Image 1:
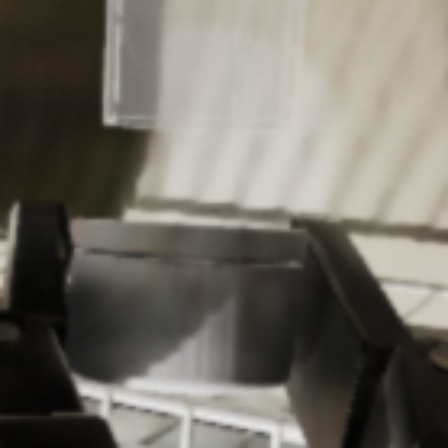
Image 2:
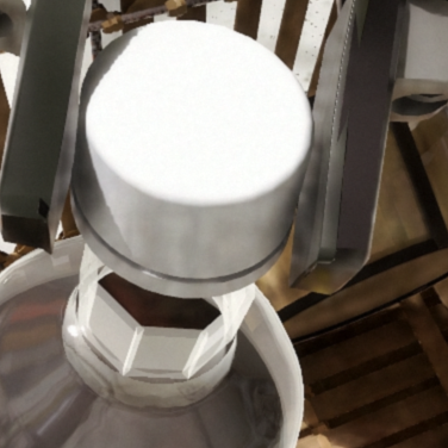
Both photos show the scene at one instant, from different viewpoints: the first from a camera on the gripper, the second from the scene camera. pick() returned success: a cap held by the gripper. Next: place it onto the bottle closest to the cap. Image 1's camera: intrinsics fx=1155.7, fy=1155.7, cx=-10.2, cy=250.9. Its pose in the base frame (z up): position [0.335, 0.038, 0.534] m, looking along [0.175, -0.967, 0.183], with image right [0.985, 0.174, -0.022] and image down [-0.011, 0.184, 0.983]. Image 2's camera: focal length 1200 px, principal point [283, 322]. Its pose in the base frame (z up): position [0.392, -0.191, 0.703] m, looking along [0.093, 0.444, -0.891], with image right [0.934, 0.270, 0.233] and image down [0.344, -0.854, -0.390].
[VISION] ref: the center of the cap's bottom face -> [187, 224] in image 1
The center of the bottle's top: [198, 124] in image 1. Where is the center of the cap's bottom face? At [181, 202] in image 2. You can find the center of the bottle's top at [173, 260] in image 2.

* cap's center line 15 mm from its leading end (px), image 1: [181, 336]
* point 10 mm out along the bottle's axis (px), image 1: [194, 198]
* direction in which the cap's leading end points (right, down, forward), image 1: [0.05, -1.00, -0.04]
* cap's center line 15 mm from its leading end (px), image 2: [198, 132]
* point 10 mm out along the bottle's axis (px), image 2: [183, 229]
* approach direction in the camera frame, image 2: [-0.23, 0.39, 0.89]
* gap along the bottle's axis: 13.1 mm
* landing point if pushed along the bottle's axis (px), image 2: [167, 245]
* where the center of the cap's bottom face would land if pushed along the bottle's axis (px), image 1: [193, 125]
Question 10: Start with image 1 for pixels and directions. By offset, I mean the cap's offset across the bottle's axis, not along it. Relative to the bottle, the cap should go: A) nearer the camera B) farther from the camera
B
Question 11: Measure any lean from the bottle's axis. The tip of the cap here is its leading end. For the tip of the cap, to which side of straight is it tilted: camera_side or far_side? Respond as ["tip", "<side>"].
["tip", "far_side"]
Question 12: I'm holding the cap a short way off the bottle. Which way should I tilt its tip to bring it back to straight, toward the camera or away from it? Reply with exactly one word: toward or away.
toward
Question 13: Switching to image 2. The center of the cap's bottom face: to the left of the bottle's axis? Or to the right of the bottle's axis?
left
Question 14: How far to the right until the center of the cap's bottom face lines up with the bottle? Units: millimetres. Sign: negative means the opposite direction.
+1.5
